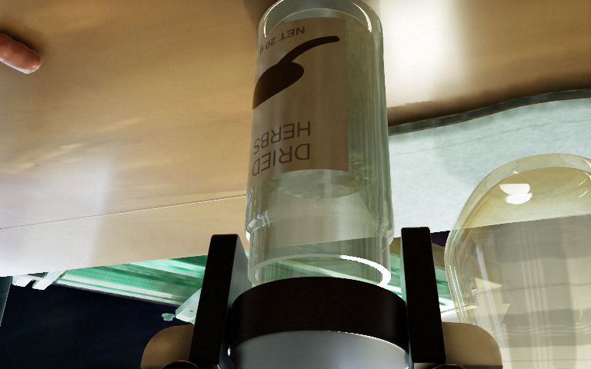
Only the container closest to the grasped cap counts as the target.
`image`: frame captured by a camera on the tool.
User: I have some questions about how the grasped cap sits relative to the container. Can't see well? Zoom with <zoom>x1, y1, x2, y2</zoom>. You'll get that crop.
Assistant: <zoom>190, 49, 510, 369</zoom>
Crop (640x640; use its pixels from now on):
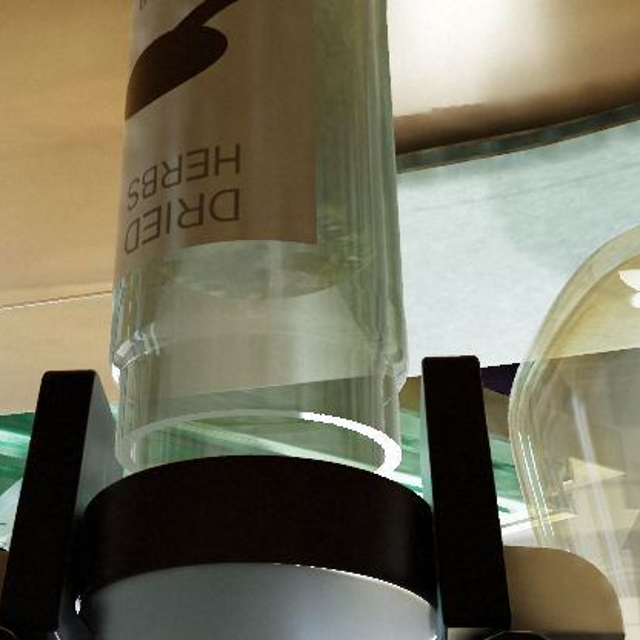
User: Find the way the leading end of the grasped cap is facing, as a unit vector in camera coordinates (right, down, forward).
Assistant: [0.03, -0.82, 0.57]
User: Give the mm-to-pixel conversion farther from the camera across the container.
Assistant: 2.3
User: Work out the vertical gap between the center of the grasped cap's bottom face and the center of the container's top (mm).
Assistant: 12
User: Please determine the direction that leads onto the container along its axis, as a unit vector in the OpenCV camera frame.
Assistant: [0.02, -0.89, 0.45]
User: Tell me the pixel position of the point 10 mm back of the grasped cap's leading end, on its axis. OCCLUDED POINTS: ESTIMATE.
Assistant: [259, 609]
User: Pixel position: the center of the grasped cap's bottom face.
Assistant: [259, 530]
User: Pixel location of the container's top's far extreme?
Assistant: [257, 498]
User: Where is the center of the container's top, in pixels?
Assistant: [257, 458]
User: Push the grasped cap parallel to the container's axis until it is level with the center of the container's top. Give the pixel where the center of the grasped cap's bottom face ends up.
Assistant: [260, 441]
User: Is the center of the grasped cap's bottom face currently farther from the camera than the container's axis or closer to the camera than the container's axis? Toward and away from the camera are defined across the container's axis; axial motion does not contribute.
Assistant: Closer
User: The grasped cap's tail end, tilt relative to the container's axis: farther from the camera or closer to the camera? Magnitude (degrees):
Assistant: 8 deg closer
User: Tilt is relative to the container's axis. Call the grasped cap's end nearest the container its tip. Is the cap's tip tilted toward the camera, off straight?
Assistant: No.
